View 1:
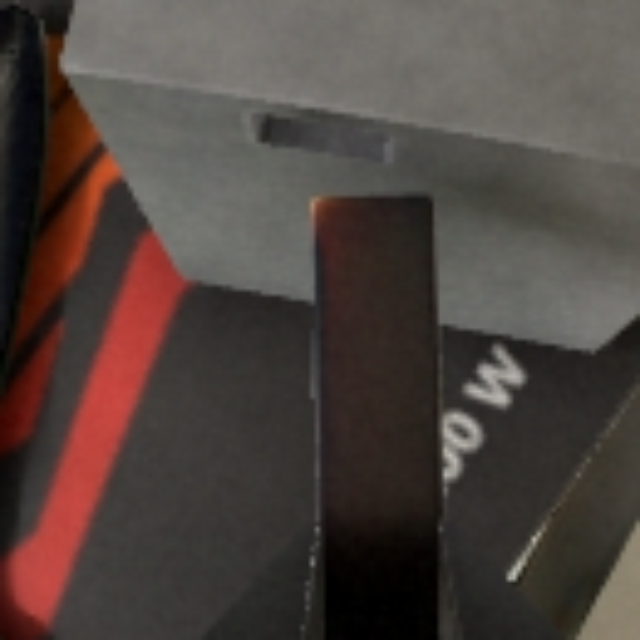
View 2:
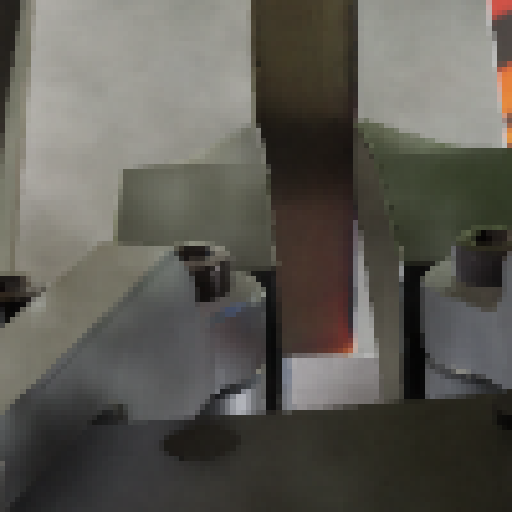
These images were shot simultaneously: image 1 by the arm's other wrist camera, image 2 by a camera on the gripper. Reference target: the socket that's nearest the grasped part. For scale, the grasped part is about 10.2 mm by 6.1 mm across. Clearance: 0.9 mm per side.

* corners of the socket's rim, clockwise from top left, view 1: (250, 112), (396, 135), (393, 165), (257, 142)
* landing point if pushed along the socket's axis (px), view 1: (380, 159)
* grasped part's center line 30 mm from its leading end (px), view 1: (380, 562)
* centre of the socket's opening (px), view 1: (324, 139)
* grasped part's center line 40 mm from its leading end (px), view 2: (304, 74)
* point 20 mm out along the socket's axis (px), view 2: (385, 266)
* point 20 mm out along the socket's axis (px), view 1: (279, 374)
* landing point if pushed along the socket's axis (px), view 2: (301, 358)
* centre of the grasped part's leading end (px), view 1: (372, 201)
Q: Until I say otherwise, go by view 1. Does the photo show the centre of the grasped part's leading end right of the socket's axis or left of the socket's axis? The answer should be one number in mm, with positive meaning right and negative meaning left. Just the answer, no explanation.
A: 4.9
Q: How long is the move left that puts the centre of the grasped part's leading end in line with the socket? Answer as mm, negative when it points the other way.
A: 4.9
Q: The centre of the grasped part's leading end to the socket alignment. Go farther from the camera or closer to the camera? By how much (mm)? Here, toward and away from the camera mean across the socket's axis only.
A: closer, 2.7 mm
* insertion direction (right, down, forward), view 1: [0.18, -0.98, 0.12]
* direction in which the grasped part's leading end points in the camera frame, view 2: [0.05, 0.77, 0.64]
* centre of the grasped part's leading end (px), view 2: (308, 337)
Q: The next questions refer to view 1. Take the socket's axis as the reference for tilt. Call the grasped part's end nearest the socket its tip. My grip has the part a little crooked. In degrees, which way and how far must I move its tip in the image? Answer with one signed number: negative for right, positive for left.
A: -11°
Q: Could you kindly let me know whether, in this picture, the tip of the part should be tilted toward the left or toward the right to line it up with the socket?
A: The tip should be tilted toward the right.
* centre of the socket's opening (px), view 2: (345, 384)
